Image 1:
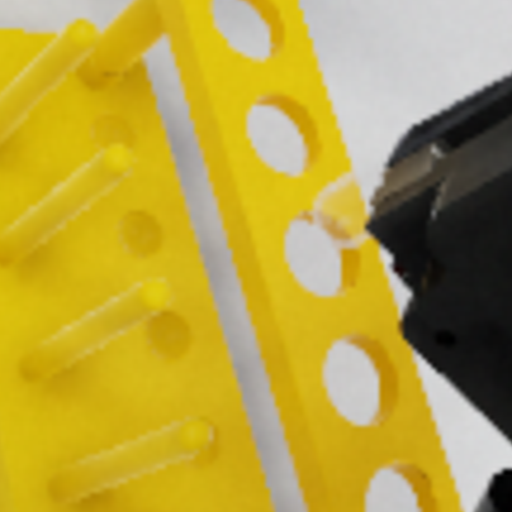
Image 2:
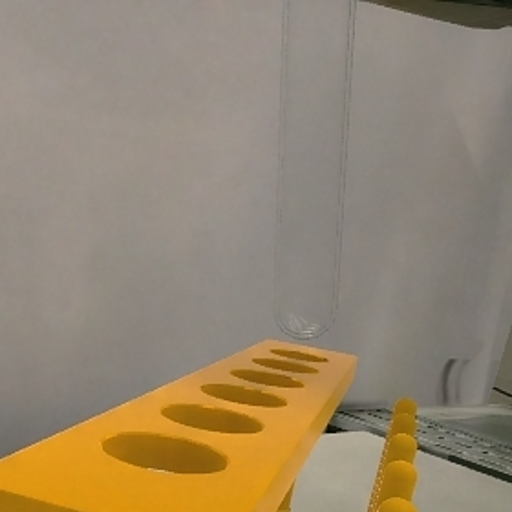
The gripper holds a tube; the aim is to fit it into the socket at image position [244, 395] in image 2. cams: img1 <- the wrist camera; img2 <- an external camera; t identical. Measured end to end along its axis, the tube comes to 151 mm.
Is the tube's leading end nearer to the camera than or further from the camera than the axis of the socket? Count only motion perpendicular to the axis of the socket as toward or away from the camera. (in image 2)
Nearer

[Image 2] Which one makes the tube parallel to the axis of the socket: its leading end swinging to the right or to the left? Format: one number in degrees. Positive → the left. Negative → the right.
9

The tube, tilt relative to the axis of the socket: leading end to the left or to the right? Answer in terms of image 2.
Right
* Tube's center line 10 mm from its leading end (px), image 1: (353, 209)

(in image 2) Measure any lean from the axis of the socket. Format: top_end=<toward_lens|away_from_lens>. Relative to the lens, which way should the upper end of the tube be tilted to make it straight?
top_end=away_from_lens

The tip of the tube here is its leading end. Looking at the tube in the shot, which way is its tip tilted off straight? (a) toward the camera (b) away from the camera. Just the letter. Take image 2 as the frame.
b

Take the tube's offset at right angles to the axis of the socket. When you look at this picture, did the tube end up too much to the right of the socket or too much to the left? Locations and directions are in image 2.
right

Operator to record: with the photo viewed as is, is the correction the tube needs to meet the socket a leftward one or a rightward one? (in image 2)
Leftward
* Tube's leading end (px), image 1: (323, 227)
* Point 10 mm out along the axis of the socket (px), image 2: (251, 356)
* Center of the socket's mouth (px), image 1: (323, 253)
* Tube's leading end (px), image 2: (303, 339)
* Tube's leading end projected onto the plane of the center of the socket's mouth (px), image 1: (282, 250)
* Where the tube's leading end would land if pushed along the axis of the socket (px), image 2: (289, 406)
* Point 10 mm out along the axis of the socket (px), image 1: (347, 240)
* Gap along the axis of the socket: 16.7 mm
